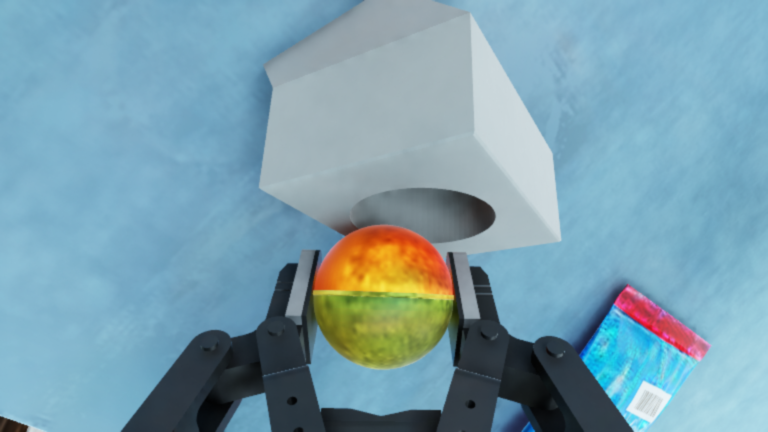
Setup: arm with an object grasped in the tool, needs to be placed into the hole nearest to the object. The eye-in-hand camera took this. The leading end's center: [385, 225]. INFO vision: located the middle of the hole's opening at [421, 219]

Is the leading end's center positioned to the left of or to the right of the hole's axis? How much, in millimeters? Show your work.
Leading end at [385, 225], hole at [421, 219]
Gap along the axis ≈ 1.9 mm
Pushed straight in, it lands at [386, 220]
Its miss has a component of 35.7 px to the left
Scale that way ≈ 2.81 px/mm
Offset = 35.7 / 2.81 = 12.7 mm
Final answer: left, 12.7 mm
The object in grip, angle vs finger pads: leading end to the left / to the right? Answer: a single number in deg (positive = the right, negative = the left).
1
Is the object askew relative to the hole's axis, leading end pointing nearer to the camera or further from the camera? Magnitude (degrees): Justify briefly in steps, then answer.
If it were straight, the object would be seen about 68° from end-on
It's seen about 82° from end-on
Its tail end leans 82 - 68 = 14° further from the camera, so its leading end points nearer to the camera
Final answer: nearer, 14°
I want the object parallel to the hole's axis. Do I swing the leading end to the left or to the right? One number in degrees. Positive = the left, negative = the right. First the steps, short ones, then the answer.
Leading end at [385, 225]
30 mm back along its center line: [382, 311]
If it were straight, that would be at [382, 309]
The difference has a component of 0.6 px to the left
At about 2.93 px/mm, that's 0.6 / 2.93 = 0.2 mm
Its tail end leans asin(0.2 / 30) = 0° that way
Final answer: 0
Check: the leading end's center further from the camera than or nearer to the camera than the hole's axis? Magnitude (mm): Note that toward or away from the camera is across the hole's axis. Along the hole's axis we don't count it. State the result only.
further, 2.1 mm
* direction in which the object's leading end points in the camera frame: [0.04, -0.99, 0.16]
